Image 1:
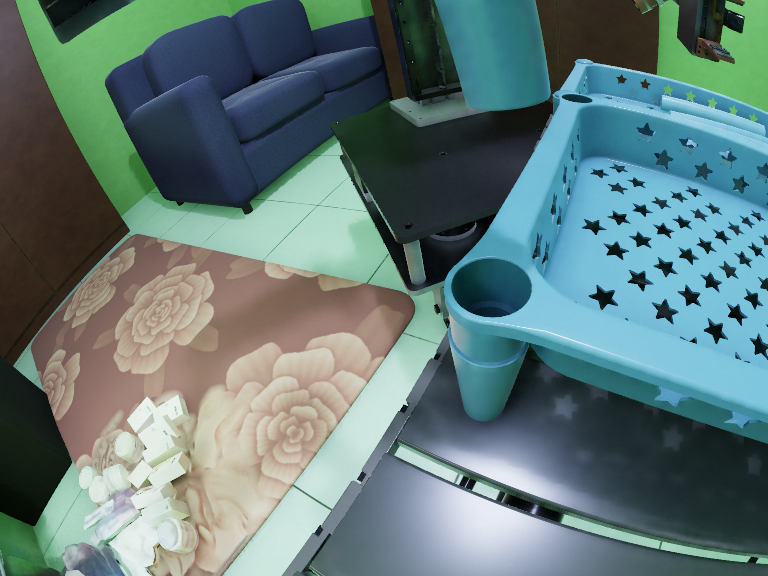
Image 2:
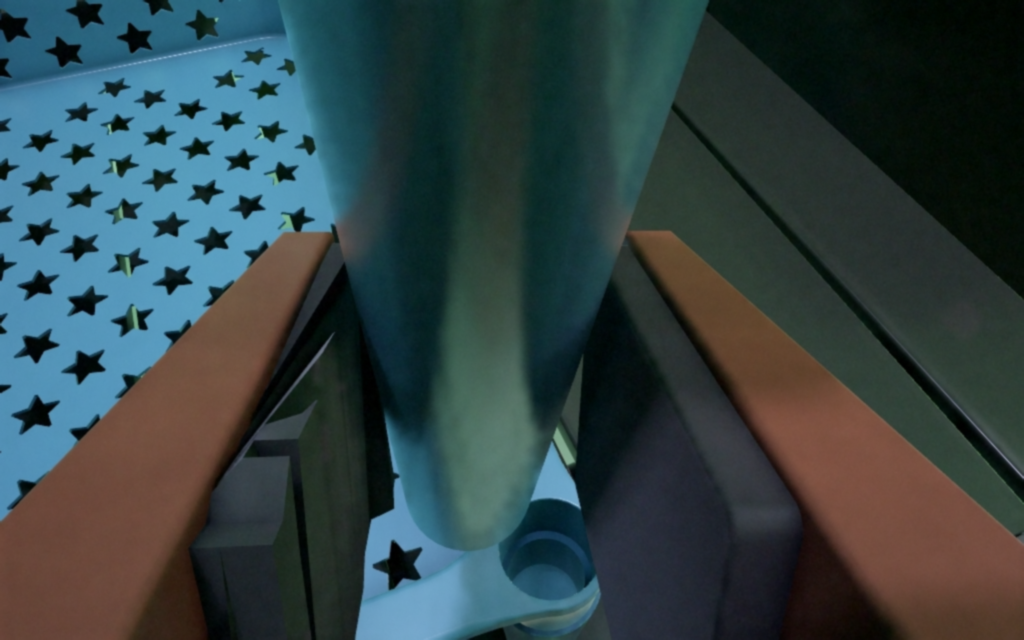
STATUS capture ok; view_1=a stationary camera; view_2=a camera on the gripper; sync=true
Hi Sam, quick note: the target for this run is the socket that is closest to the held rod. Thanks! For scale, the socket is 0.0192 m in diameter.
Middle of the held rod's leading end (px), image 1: [508, 101]
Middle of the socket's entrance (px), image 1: [491, 284]
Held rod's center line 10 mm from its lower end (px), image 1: [499, 54]
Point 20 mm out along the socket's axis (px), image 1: [492, 215]
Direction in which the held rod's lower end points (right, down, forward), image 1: [0.31, 0.69, 0.65]
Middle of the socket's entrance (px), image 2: [549, 546]
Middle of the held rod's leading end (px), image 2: [468, 490]
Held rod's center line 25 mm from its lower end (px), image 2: [471, 420]
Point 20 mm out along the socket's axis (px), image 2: [555, 505]
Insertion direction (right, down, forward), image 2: [0.00, 0.60, 0.80]
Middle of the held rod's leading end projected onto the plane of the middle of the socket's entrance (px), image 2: [478, 576]
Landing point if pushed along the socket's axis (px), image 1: [509, 246]

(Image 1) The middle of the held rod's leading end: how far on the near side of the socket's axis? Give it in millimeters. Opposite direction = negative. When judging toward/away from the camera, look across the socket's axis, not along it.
-14

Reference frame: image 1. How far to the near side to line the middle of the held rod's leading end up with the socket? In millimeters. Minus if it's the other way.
14

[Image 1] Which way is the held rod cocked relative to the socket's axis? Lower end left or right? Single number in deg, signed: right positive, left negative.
7

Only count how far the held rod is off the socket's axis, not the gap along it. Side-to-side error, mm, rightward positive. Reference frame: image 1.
4 mm

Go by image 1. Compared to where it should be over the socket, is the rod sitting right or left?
right

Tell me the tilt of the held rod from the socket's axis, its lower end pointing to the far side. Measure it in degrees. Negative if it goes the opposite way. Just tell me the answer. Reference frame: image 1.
-1

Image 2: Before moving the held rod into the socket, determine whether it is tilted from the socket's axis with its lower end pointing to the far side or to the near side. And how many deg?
6° to the far side

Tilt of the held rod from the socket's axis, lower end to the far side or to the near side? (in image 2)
Far side
